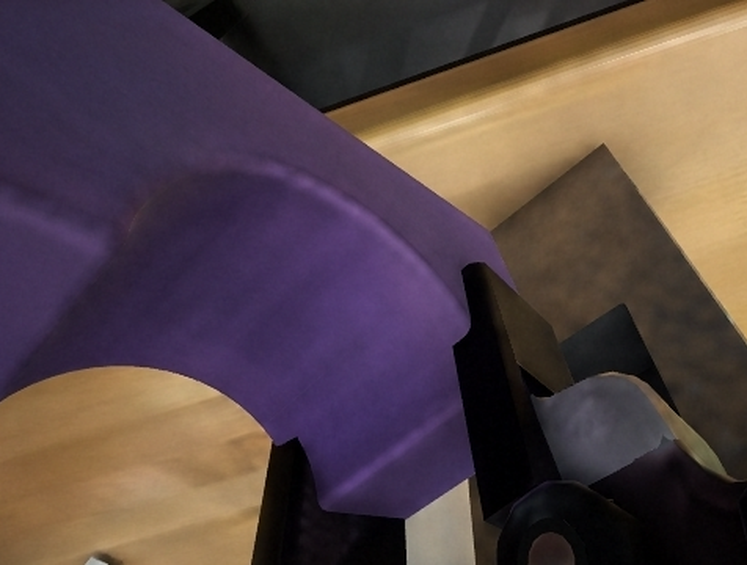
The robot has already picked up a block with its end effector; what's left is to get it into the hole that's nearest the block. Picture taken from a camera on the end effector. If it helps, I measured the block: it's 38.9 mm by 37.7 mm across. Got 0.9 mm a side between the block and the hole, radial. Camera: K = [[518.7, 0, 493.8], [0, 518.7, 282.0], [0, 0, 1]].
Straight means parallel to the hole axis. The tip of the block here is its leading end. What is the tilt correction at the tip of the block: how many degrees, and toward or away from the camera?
12° toward the camera
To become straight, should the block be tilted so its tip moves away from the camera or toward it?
It should be tilted so its tip moves toward the camera.
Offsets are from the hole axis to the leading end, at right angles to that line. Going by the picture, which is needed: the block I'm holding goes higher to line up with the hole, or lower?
higher
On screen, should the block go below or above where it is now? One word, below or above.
above
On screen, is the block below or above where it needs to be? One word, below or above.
below
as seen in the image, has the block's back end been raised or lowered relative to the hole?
it's been lowered.
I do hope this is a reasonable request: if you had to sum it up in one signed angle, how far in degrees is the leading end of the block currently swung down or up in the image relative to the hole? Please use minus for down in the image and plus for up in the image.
+9°
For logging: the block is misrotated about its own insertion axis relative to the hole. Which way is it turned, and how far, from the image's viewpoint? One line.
counterclockwise 2 degrees
